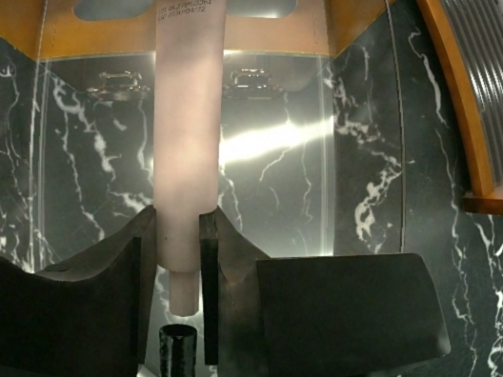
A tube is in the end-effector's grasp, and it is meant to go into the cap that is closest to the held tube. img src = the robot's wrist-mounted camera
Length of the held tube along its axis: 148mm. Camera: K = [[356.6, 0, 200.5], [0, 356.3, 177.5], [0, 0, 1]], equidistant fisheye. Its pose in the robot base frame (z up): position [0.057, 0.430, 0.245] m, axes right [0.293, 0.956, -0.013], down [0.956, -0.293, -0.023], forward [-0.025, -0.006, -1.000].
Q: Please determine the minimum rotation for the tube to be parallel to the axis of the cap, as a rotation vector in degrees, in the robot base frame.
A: [-3, -8, 0]
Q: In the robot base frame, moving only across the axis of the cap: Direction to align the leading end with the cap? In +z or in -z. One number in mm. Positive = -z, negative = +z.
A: 2
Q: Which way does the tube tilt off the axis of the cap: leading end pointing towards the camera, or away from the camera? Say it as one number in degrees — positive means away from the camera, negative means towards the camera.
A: 9
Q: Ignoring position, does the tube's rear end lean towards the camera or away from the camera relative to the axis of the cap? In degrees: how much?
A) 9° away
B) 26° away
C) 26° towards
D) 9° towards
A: D
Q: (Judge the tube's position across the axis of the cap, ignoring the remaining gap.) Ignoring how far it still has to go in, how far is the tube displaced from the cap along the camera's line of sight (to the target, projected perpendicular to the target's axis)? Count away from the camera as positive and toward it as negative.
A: -2 mm
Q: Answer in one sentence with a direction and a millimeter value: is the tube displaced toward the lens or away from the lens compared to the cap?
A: It is displaced 2 mm toward the lens.
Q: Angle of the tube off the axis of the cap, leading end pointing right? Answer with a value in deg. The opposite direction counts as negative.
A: 1
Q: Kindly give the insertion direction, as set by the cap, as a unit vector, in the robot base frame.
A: [0.95, -0.32, 0.02]
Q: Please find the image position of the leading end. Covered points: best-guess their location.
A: [183, 310]
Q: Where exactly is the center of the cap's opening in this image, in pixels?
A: [178, 330]
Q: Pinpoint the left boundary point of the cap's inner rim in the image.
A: [162, 329]
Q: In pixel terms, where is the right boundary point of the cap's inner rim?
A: [194, 330]
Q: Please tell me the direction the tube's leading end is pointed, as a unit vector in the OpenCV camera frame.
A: [-0.02, 0.99, 0.11]
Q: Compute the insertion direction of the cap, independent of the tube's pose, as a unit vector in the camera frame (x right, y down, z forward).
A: [-0.03, 1.00, -0.04]
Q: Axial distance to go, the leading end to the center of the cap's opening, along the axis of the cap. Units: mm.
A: 11 mm
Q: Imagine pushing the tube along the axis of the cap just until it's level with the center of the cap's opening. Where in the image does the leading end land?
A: [183, 331]
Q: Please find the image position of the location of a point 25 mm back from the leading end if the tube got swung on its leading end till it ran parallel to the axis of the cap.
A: [185, 255]
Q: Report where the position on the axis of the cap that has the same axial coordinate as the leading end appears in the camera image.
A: [178, 308]
